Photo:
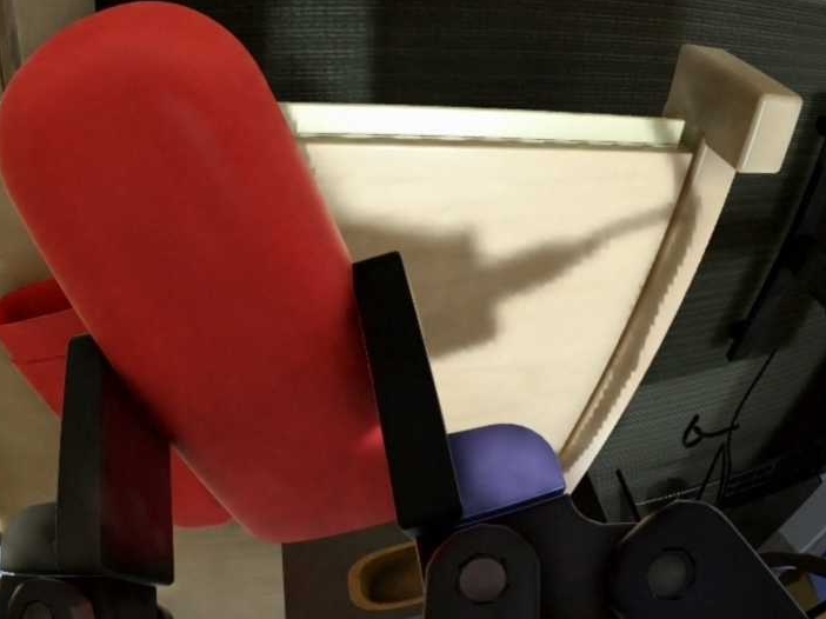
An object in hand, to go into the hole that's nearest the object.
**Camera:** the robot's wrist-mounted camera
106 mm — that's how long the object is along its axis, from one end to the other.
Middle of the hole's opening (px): (419, 570)
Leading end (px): (337, 494)
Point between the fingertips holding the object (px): (245, 322)
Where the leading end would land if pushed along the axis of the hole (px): (413, 613)
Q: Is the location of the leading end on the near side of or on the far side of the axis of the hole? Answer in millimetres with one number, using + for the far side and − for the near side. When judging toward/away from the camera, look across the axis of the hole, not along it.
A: -13.9
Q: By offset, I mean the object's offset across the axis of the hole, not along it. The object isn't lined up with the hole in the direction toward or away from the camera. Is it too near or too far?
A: Too near
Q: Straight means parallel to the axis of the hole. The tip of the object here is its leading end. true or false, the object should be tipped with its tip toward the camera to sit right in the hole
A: true
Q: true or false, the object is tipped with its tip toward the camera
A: false
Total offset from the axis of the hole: 16.6 mm
